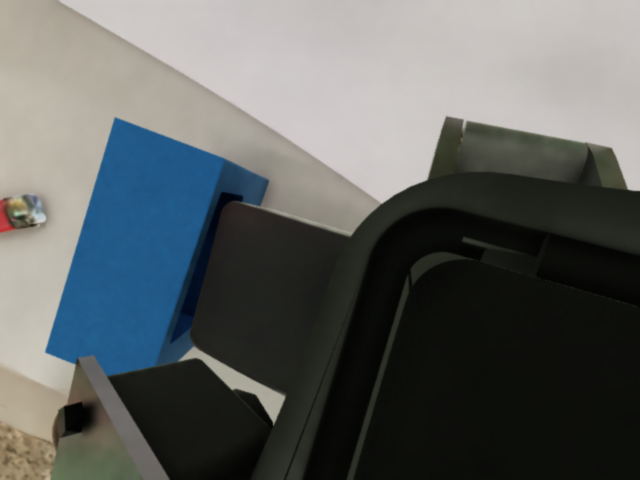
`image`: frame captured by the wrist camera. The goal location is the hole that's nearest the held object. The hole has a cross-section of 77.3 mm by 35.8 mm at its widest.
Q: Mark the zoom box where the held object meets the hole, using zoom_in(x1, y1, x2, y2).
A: zoom_in(100, 130, 380, 410)
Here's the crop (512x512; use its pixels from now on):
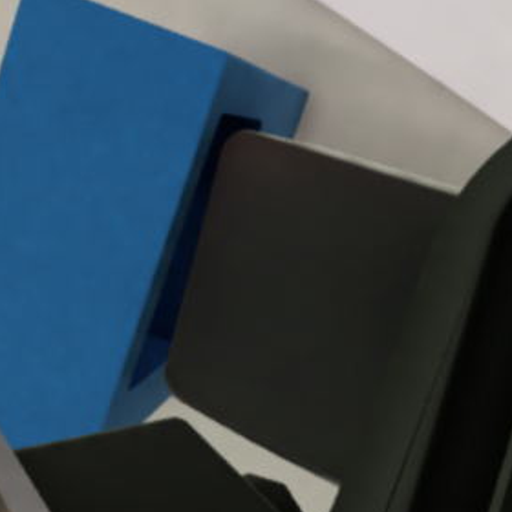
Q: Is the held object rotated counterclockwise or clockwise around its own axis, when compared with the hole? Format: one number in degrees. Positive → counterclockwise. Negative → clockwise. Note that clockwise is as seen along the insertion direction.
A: 0
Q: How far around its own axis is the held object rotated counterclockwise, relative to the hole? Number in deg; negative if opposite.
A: 0
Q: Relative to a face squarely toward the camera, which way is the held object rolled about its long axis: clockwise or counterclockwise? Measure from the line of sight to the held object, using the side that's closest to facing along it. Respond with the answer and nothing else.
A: counterclockwise
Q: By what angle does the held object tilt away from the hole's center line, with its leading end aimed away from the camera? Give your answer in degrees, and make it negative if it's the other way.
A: +19
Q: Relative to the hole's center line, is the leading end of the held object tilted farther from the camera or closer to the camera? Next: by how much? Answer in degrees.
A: 19 deg farther
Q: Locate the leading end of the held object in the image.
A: (228, 255)
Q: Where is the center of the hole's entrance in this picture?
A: (200, 245)
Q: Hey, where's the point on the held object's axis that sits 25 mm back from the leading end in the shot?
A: (302, 285)
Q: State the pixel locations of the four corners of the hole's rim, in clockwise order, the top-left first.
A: (221, 112), (263, 120), (184, 347), (126, 394)
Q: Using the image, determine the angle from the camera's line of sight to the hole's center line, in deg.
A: 73
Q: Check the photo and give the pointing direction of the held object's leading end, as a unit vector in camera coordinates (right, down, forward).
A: [-0.89, -0.29, 0.34]
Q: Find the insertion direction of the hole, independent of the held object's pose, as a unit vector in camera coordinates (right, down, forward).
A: [-0.93, -0.35, 0.02]
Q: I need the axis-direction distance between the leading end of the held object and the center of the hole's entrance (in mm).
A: 9
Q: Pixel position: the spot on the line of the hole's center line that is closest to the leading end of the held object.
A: (228, 256)
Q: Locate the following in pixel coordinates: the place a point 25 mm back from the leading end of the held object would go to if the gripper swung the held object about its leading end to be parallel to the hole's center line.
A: (310, 287)
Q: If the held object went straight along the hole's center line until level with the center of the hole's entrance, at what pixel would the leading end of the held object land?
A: (200, 245)
